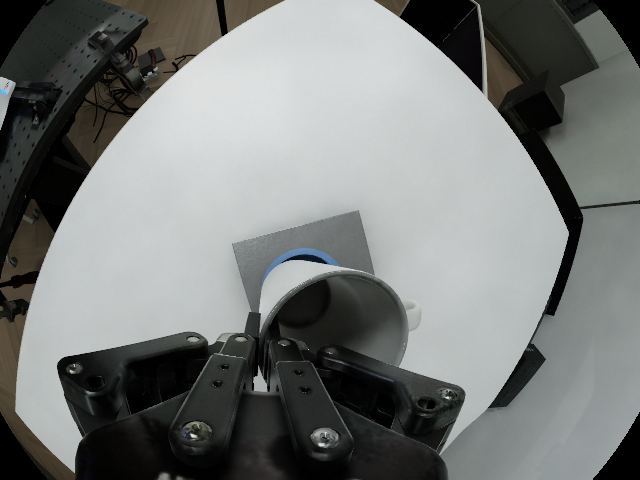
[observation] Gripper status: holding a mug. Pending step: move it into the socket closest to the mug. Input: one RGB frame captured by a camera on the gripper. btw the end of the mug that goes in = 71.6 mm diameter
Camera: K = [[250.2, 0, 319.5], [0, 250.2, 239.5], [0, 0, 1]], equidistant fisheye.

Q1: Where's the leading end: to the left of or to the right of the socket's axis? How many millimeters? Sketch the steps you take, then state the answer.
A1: Leading end at (296,294), socket at (305,291)
Gap along the axis ≈ 4.5 mm
Pushed straight in, it lands at (296,293)
Its miss has a component of 9.1 px left
Scale that way ≈ 0.98 px/mm
Offset = 9.1 / 0.98 = 9.3 mm
Final answer: left, 9.3 mm
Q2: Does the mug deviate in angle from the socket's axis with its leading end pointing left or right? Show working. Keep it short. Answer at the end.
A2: Leading end at (296,294)
50 mm back along its center line: (307,309)
If it were straight, that would be at (302,307)
The difference has a component of 4.5 px right
At about 1.24 px/mm, that's 4.5 / 1.24 = 3.6 mm
Its tail end leans asin(3.6 / 50) = 4° that way, so its leading end points left
Final answer: left
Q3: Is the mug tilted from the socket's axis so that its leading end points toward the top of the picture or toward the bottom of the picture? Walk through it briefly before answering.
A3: Leading end at (296,294)
50 mm back along its center line: (307,309)
If it were straight, that would be at (302,307)
The difference has a component of 2.3 px toward the bottom of the picture
At about 1.2 px/mm, that's 2.3 / 1.2 = 1.9 mm
Its tail end leans asin(1.9 / 50) = 2° that way, so its leading end points toward the top of the picture
Final answer: up
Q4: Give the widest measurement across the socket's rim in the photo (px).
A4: 74 px
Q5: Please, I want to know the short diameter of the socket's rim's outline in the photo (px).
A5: 72 px
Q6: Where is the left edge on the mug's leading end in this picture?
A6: (261,295)
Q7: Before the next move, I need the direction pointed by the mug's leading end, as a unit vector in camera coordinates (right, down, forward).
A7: [-0.26, -0.02, 0.96]
